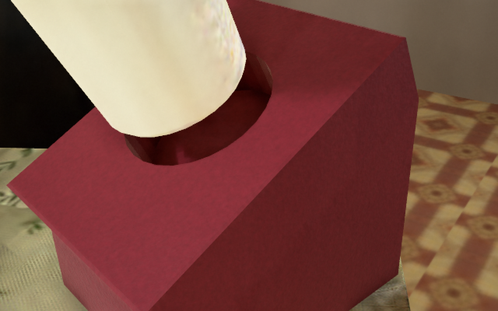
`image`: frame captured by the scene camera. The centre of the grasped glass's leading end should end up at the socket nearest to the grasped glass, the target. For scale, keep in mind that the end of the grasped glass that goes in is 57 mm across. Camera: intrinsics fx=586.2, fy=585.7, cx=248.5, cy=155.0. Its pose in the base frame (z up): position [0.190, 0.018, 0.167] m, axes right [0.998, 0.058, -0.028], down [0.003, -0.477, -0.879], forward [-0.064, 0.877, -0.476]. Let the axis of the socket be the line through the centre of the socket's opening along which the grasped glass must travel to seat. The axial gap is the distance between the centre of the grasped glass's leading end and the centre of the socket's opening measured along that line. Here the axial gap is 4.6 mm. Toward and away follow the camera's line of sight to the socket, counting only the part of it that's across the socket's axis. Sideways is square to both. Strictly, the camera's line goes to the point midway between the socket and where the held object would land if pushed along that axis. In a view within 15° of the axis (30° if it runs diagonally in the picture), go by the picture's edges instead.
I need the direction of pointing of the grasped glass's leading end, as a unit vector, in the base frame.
[0.30, 0.28, -0.91]

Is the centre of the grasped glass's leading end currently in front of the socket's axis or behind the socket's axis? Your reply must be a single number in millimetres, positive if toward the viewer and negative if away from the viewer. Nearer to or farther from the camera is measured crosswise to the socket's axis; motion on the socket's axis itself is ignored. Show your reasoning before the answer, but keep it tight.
Leading end at (177, 86), socket at (196, 103)
Gap along the axis ≈ 4.6 mm
Pushed straight in, it lands at (182, 95)
Its miss has a component of 13.5 px away from the viewer
Scale that way ≈ 1.61 px/mm
Offset = 13.5 / 1.61 = 8.4 mm
Answer: -8.4

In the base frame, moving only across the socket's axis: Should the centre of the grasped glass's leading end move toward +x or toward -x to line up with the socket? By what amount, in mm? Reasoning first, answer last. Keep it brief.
Move to the right ≈ 2.8 mm, along [0.86, 0.33, 0.40]
Move away from the viewer ≈ -8.4 mm, along [-0.42, 0.89, 0.17]
x: 2.8 × 0.86 + -8.4 × -0.42 = 5.9 mm
Answer: 5.9 mm +x

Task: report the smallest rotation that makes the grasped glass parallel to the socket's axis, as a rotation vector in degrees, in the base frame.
[2, 0, 1]

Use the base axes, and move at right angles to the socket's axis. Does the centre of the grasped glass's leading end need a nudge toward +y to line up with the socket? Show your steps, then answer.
Move to the right ≈ 2.8 mm, along [0.86, 0.33, 0.40]
Move away from the viewer ≈ -8.4 mm, along [-0.42, 0.89, 0.17]
y: 2.8 × 0.33 + -8.4 × 0.89 = -6.6 mm
Answer: No

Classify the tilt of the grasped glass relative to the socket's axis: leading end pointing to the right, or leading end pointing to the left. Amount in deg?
1° left

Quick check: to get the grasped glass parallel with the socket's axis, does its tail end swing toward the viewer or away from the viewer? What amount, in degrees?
2° toward

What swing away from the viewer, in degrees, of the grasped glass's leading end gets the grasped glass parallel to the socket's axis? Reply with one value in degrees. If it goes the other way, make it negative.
2

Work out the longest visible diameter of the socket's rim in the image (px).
161

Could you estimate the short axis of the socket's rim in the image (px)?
96

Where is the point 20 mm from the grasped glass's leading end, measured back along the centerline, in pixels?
(152, 42)

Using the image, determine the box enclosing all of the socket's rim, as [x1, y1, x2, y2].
[124, 49, 272, 165]

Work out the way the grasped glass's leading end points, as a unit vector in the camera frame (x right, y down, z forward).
[0.35, 0.67, 0.66]
